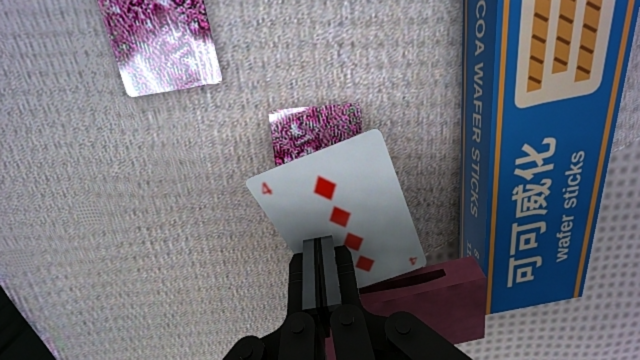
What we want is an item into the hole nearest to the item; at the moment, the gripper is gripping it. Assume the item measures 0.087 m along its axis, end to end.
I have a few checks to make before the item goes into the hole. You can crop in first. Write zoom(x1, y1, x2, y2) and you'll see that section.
zoom(250, 80, 530, 360)
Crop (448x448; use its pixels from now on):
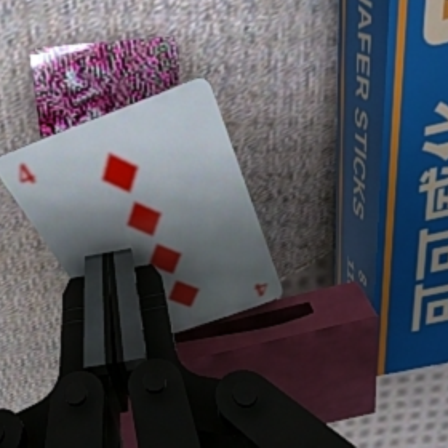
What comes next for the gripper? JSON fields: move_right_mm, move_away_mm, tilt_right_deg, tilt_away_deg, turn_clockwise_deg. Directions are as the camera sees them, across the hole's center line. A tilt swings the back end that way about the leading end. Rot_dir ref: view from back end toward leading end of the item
{"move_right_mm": 5.8, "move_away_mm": -0.4, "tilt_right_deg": 8, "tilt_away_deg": 0, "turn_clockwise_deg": 0}
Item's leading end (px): (201, 323)
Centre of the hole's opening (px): (221, 330)
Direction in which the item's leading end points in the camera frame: [0.39, 0.73, 0.56]
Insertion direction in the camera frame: [0.27, 0.77, 0.58]
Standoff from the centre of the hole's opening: 5 mm
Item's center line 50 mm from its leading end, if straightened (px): (170, 215)
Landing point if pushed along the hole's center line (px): (203, 333)
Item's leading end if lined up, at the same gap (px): (218, 320)
